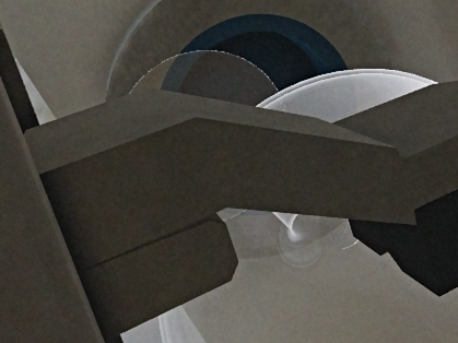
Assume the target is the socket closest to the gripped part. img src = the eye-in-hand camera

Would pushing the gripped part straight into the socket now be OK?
Not yet. Swing the gripped part's tail end 5.2 degrees left, pivoting on its leading end. Shift the gripped part 23.9 mm right and 6.7 mm up in the image. Then guide it straight in.
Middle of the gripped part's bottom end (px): (205, 137)
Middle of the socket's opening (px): (260, 117)
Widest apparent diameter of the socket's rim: 172 px
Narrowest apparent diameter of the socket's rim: 163 px
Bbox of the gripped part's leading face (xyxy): [115, 50, 287, 223]
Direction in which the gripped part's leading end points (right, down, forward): [-0.34, -0.11, 0.93]
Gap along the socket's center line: 3.7 mm
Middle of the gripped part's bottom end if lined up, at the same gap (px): (262, 118)
